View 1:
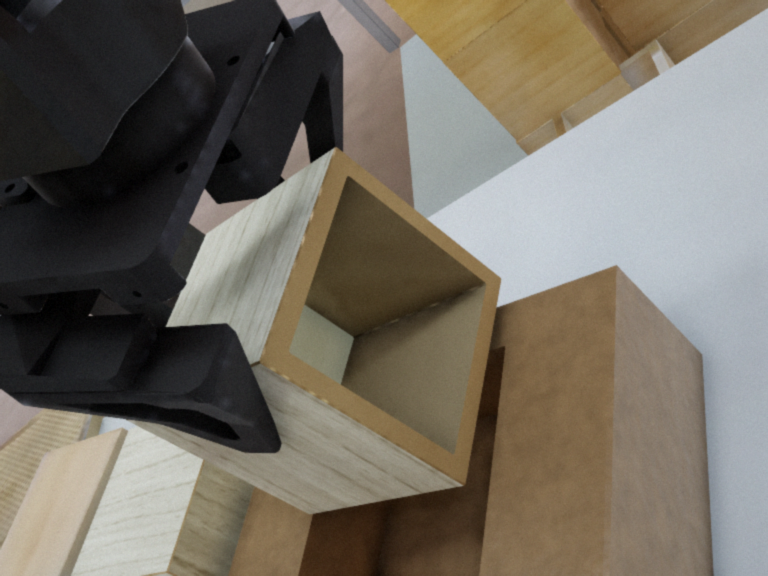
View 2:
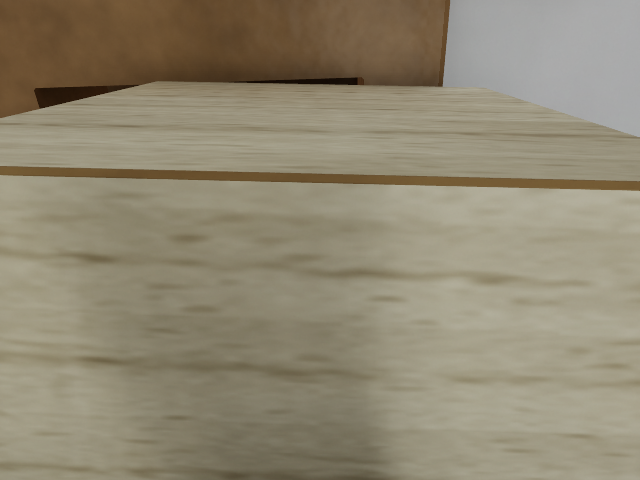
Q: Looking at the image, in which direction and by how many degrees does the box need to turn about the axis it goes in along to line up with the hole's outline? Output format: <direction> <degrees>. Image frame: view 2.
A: counterclockwise 3
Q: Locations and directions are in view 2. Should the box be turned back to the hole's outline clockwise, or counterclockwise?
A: counterclockwise
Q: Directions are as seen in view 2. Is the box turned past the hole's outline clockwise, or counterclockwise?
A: clockwise
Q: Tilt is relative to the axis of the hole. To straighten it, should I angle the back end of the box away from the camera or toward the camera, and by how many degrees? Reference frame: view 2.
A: Away from the camera, 4 degrees
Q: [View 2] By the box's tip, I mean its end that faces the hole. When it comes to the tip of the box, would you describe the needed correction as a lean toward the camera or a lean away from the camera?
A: Toward
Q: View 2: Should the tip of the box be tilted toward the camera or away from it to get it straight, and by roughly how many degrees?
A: Toward the camera, 4°
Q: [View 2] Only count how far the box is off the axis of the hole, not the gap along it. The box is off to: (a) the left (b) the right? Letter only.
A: b
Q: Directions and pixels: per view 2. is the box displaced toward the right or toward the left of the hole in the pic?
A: toward the right
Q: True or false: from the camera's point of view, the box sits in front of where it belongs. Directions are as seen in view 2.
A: True
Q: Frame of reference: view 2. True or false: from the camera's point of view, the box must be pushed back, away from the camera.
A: True
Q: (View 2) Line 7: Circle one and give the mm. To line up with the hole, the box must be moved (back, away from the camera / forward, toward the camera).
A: Back, away from the camera, 10 mm
